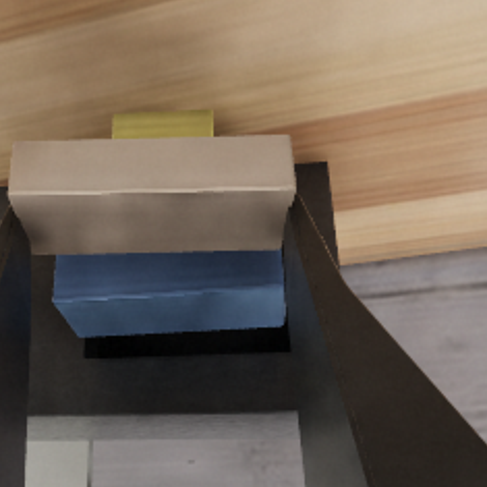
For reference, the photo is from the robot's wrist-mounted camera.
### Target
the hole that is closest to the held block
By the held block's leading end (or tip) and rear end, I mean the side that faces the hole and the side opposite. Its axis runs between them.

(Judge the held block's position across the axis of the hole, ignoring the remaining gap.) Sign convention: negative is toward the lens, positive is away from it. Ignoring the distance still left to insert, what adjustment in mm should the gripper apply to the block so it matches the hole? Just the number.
-12.0

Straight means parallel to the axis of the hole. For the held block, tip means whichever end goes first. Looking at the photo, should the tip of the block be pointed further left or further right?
It should be pointed further right.
